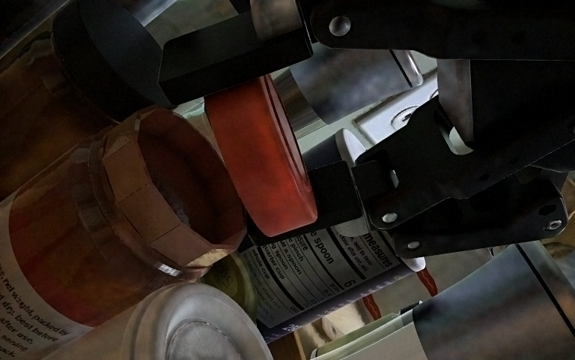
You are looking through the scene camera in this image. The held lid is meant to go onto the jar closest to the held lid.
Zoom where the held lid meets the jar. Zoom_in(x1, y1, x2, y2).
zoom_in(50, 10, 390, 350)
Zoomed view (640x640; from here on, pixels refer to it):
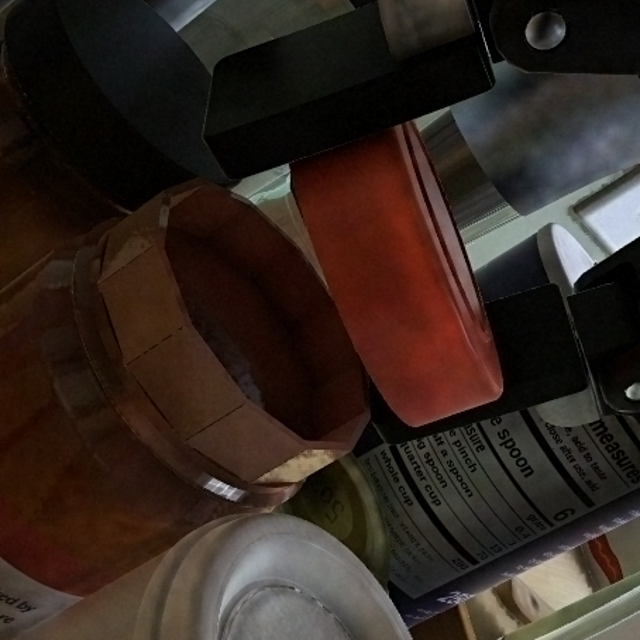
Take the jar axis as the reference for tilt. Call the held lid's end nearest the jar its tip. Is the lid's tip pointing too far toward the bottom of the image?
No
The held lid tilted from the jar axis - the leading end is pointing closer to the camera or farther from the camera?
Closer
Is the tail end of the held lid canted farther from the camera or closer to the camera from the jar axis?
Farther
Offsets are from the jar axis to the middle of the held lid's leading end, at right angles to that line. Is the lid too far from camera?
Yes
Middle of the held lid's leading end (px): (358, 260)
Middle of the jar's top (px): (275, 311)
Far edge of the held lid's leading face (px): (378, 240)
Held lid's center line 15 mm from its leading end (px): (447, 227)
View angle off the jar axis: 65°
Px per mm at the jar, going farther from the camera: 2.8
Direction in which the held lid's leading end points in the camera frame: [-0.93, 0.34, 0.11]
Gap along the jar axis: 14.2 mm
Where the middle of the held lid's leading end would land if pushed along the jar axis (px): (288, 305)
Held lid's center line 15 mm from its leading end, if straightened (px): (436, 209)
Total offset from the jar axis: 5.2 mm
